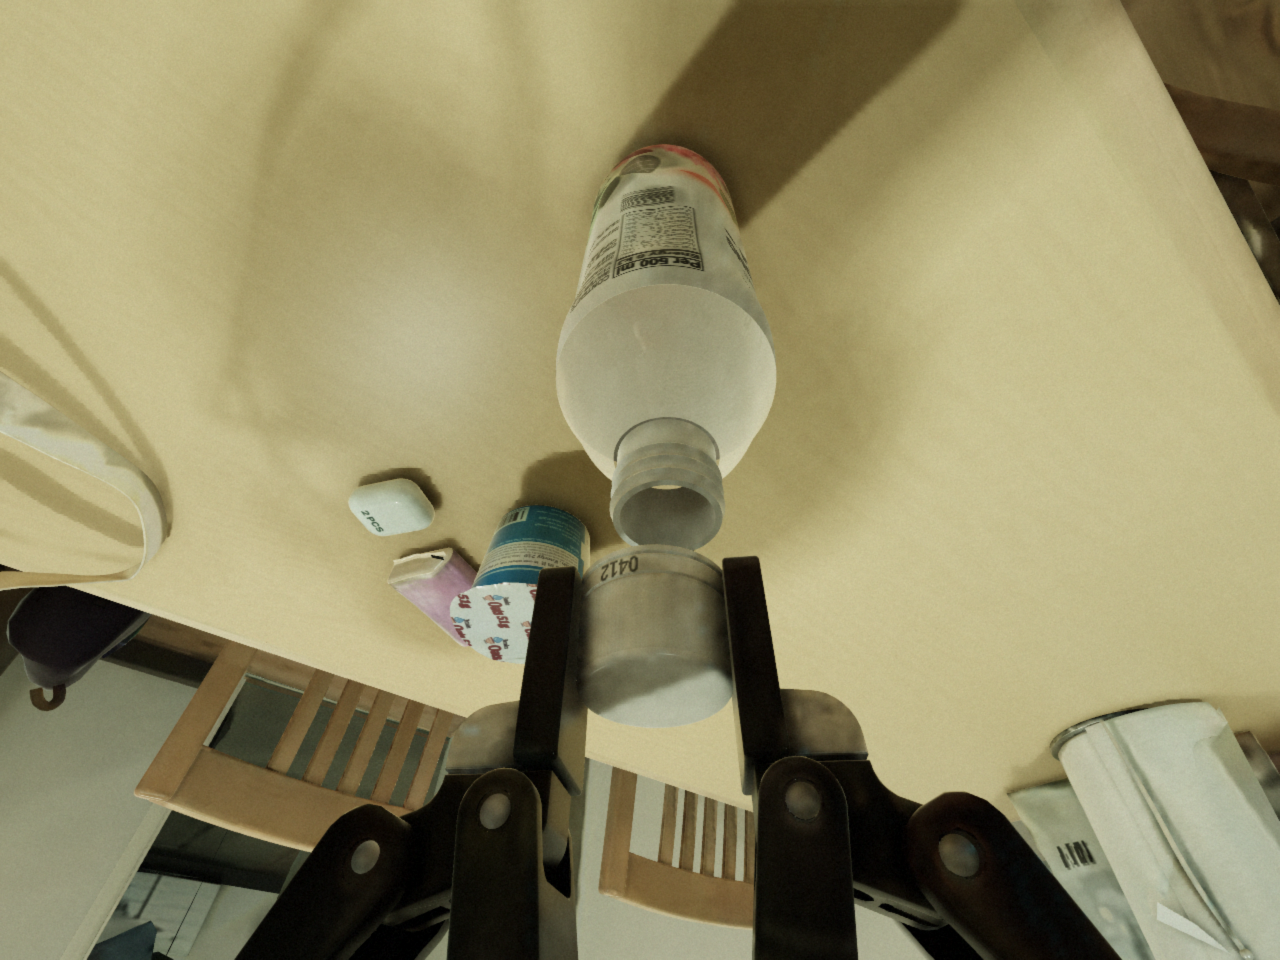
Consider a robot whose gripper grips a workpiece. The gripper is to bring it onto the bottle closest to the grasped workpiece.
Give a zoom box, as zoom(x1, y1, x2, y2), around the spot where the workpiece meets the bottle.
zoom(470, 460, 810, 800)
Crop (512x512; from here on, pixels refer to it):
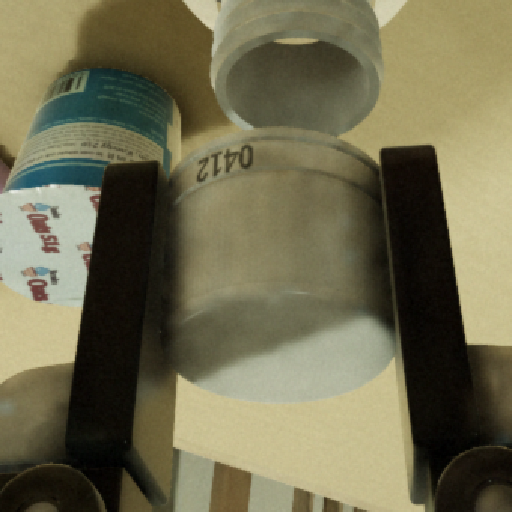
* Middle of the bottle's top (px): [297, 90]
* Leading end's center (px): [277, 199]
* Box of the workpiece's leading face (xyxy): [165, 125, 390, 261]
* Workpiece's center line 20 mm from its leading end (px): [278, 329]
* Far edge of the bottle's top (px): [296, 143]
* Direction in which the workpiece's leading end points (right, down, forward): [0.02, -0.68, 0.73]
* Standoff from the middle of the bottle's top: 15.2 mm
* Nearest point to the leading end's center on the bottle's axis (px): [298, 170]
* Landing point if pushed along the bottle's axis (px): [278, 119]

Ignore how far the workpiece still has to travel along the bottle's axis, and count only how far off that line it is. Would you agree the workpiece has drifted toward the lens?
No

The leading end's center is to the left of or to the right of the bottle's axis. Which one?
Left

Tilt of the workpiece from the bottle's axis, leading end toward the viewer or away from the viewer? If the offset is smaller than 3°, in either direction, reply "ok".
ok
